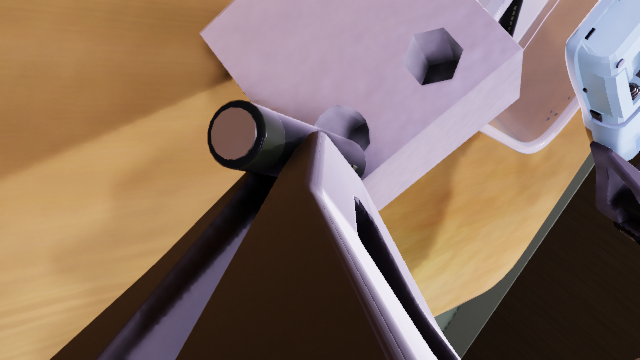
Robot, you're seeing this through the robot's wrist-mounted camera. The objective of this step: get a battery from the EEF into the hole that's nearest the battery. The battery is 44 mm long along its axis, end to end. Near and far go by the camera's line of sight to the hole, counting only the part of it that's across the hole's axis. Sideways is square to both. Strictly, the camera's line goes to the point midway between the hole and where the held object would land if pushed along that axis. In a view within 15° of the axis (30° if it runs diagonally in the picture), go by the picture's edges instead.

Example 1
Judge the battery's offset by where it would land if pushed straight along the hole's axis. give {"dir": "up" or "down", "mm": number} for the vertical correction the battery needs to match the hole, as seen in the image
{"dir": "up", "mm": 5}
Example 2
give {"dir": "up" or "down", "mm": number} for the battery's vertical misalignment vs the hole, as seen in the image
{"dir": "down", "mm": 5}
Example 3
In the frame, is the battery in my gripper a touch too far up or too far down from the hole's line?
down
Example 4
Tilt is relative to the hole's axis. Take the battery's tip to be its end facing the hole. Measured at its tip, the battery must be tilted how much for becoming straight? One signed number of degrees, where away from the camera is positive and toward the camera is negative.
+6.7°
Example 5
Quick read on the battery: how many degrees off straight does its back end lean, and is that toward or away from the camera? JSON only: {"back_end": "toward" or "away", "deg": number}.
{"back_end": "away", "deg": 6.7}
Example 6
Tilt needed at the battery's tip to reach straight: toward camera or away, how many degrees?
Away, 6.7°
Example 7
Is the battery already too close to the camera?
Yes
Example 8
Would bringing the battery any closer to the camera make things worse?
Yes
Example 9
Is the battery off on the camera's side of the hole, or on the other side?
the camera's side
